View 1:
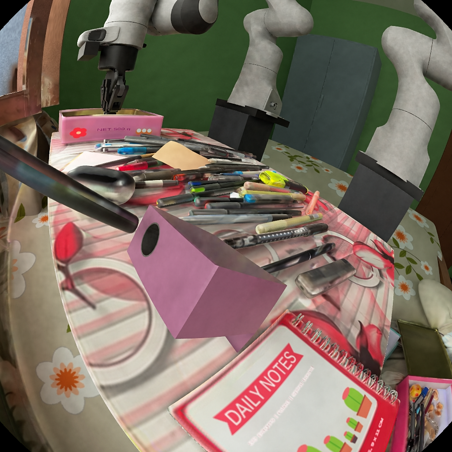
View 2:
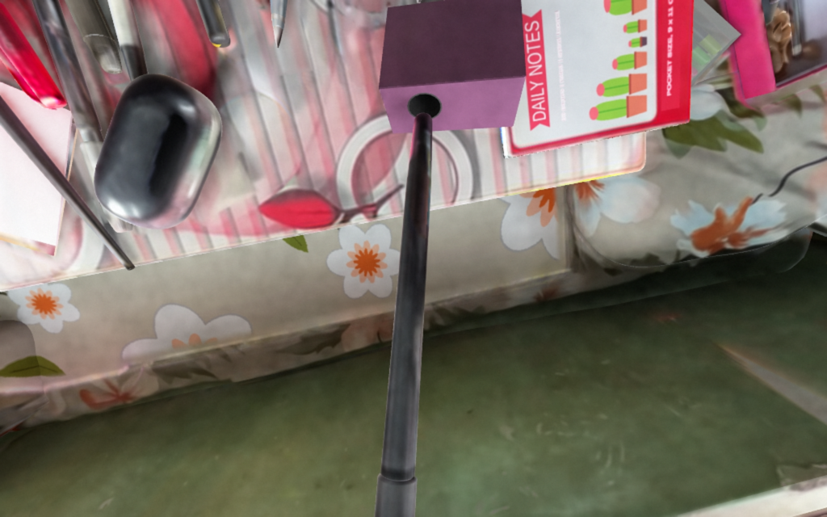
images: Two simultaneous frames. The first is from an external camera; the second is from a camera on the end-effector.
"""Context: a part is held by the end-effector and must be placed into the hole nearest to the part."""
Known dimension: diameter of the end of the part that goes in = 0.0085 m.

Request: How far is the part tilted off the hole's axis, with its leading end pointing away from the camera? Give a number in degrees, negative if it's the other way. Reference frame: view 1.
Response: 0
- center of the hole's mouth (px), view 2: (424, 107)
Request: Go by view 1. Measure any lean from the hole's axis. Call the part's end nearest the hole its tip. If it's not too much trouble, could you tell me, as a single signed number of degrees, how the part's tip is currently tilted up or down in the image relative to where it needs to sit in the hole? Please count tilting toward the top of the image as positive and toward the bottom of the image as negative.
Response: -3°
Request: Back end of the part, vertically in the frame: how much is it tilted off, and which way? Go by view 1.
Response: 3°, up
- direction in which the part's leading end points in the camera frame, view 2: [0.07, -0.94, 0.33]
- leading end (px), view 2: (423, 118)
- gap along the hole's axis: 8.3 mm
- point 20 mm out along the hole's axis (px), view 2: (422, 147)
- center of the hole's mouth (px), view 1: (149, 239)
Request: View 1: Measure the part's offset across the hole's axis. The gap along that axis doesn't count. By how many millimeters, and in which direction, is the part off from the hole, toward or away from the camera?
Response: 1.1 mm toward the camera
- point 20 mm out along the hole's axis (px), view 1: (104, 221)
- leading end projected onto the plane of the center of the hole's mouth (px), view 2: (424, 101)
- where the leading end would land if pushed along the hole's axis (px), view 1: (153, 233)
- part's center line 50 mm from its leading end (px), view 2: (415, 232)
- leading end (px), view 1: (135, 226)
